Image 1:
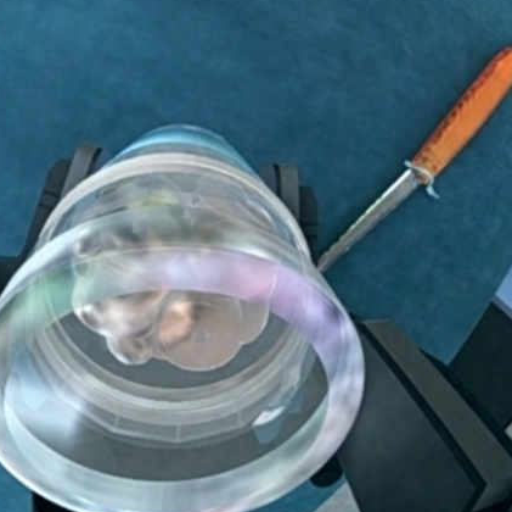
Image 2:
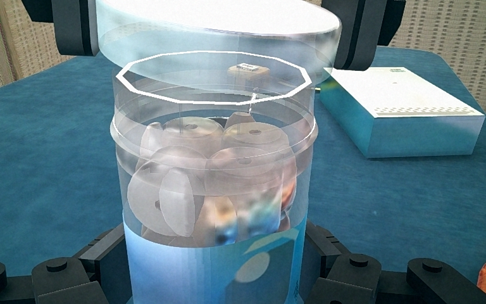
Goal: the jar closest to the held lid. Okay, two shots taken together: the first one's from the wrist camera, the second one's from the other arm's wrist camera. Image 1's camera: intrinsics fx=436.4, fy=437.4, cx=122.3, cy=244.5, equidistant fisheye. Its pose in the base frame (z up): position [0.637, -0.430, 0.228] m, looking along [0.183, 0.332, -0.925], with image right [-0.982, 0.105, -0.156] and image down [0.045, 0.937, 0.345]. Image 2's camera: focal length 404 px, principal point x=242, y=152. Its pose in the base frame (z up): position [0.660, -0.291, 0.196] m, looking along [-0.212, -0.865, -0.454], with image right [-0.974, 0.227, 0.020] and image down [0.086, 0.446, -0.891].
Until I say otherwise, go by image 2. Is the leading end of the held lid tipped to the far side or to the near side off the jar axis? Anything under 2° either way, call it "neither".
far side
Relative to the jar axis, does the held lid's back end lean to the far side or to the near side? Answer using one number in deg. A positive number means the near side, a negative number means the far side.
3
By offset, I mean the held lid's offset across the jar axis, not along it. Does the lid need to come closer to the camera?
No.
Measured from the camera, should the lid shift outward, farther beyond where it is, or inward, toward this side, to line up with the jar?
Outward
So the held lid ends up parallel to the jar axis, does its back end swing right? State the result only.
no
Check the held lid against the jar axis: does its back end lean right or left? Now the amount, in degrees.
6° right
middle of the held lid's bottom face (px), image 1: x=166, y=378
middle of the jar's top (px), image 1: x=170, y=337
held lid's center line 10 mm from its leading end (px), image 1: x=167, y=426
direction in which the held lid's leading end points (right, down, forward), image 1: [0.06, -0.41, 0.91]
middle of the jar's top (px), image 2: x=218, y=70
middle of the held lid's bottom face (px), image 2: x=219, y=48
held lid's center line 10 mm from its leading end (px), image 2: x=223, y=5
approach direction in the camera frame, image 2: [-0.02, 0.89, 0.45]
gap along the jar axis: 6.6 mm
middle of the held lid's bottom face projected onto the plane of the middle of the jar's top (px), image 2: x=219, y=74
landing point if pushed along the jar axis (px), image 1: x=169, y=354
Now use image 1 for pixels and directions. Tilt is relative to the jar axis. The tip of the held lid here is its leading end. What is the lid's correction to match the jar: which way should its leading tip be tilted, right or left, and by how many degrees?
Right, 6 degrees
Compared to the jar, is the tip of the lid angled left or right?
Left.
